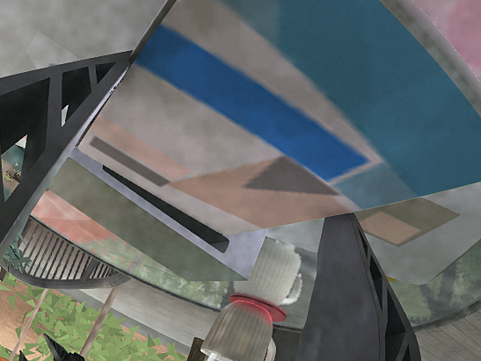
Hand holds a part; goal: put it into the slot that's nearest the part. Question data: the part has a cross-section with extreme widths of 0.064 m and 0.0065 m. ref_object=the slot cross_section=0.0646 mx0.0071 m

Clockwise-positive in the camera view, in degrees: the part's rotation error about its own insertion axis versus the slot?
-4°
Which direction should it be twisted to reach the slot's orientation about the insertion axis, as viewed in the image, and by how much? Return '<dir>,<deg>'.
clockwise,4
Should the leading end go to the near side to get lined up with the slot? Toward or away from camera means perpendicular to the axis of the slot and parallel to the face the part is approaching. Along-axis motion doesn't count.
no
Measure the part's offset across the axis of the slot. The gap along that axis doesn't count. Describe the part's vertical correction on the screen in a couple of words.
Move it down
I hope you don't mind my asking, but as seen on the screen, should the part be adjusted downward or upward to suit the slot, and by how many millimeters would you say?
Downward, 8.9 mm
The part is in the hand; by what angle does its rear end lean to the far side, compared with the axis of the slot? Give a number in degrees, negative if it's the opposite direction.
-5
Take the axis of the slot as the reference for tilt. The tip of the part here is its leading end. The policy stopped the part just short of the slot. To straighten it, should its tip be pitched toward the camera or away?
Its tip should be pitched toward the camera.
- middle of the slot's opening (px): [169, 207]
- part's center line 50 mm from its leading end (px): [229, 149]
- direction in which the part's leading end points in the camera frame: [-0.36, 0.24, 0.90]
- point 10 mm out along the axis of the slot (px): [181, 203]
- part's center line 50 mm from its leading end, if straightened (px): [242, 146]
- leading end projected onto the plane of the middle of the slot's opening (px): [135, 197]
